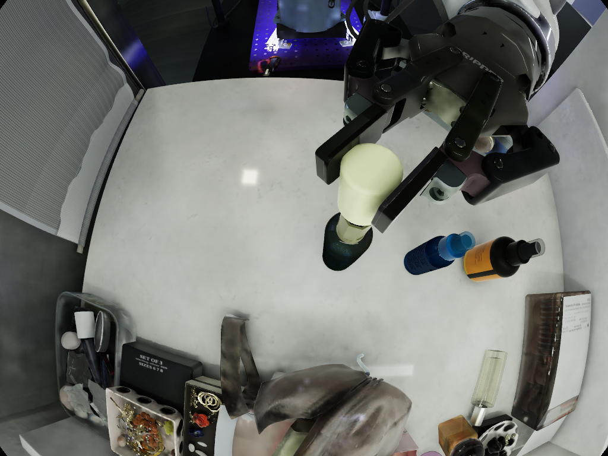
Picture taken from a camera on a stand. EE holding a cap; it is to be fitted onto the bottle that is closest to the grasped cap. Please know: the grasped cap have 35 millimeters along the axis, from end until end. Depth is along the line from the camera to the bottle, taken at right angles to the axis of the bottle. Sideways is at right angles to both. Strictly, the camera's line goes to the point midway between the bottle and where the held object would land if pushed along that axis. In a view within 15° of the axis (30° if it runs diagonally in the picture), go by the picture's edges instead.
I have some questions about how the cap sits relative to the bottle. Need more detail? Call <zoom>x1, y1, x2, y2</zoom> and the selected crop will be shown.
<zoom>300, 150, 410, 260</zoom>
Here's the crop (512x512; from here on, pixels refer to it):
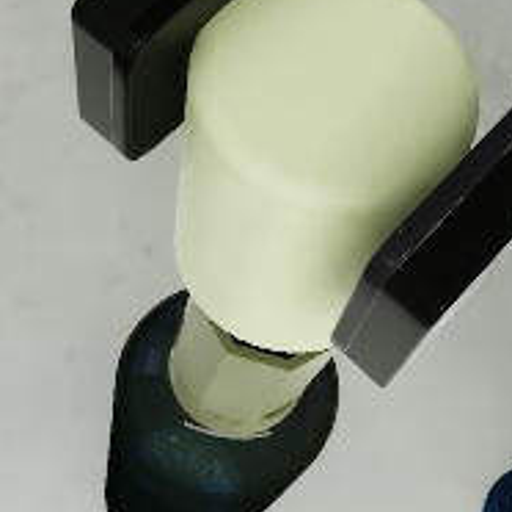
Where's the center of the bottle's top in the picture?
(277, 288)
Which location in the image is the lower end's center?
(288, 249)
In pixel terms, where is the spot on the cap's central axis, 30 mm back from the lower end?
(341, 105)
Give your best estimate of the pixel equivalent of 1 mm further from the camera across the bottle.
7.6
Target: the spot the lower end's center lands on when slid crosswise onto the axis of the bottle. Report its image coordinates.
(306, 237)
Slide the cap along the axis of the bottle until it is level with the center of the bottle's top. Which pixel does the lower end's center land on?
(261, 300)
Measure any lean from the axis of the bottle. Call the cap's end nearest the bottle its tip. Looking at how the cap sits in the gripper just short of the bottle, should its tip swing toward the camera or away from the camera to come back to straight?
Its tip should swing 3.0° away from the camera.
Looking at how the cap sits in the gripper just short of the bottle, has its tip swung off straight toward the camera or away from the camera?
Its tip has swung 3.0° toward the camera.
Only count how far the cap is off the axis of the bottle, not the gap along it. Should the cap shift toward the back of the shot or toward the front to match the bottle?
Toward the back
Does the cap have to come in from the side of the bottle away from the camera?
No
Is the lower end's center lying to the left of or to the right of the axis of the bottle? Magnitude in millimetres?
left, 1 mm
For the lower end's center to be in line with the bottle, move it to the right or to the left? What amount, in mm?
right, 1 mm
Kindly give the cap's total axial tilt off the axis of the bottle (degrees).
4.6°
